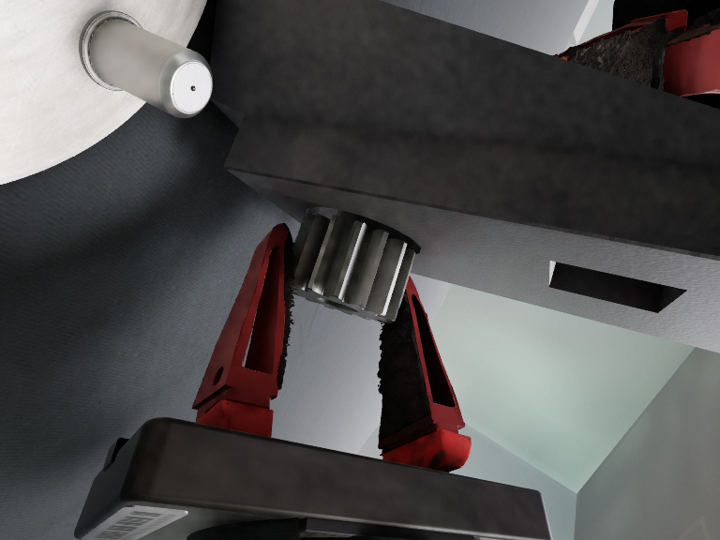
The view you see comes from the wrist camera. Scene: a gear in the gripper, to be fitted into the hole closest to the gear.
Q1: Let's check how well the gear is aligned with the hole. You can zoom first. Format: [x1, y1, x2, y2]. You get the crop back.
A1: [240, 160, 450, 370]
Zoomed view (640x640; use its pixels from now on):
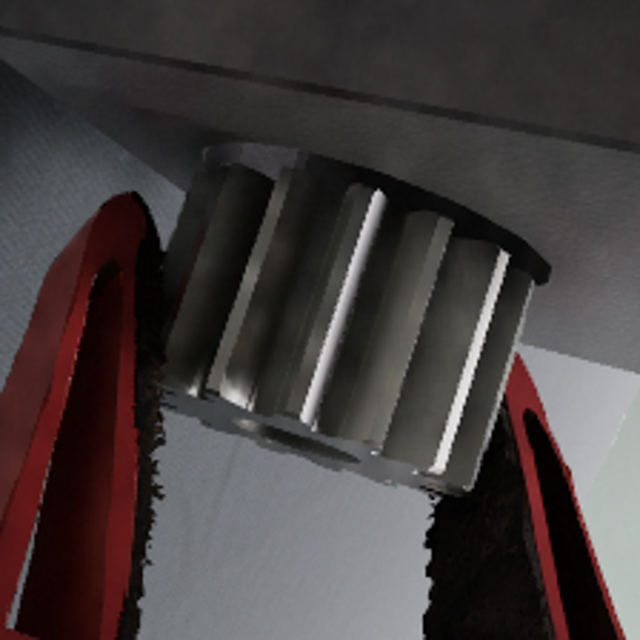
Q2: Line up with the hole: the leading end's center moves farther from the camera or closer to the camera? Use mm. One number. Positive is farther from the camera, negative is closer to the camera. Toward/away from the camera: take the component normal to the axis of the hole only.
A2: -2.1
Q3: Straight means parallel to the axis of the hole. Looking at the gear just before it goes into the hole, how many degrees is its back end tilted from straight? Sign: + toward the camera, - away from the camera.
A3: +3°
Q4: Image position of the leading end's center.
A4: x=362, y=238
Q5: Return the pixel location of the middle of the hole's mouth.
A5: x=374, y=220
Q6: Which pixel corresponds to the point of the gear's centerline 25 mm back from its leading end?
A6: x=296, y=439
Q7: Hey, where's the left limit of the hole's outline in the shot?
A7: x=200, y=159
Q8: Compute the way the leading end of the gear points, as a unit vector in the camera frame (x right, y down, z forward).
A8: [0.30, -0.93, 0.19]
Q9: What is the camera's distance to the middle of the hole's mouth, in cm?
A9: 15.8 cm
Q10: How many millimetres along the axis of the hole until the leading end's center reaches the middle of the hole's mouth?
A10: 2.1 mm
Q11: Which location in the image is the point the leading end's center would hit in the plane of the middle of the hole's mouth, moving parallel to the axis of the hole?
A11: x=368, y=222
